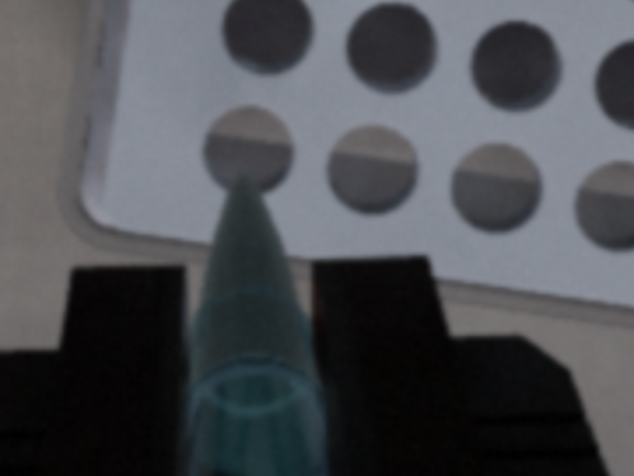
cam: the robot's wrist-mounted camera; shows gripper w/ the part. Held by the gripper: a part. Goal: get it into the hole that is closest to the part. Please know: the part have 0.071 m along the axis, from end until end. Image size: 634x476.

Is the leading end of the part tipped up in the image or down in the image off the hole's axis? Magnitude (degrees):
Down, 1°

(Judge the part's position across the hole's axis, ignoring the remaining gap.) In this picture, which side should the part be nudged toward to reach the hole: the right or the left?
It should be nudged toward the right.

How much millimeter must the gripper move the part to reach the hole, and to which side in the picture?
0.6 mm to the right

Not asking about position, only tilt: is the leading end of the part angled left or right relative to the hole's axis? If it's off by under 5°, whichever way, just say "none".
none

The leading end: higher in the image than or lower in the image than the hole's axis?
Lower

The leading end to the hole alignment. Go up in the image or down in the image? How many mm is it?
Up, 1.8 mm
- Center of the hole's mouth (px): (249, 150)
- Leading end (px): (243, 182)
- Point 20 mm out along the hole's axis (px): (256, 204)
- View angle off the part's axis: 12°
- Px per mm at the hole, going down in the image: 11.7
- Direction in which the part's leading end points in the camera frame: [0.02, -0.06, 1.00]

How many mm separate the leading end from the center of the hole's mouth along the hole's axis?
Hard to tell when looking along the axis: about 0 to 8 mm. A look from the side would settle it.
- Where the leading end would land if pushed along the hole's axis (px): (241, 171)
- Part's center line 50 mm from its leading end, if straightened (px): (262, 355)
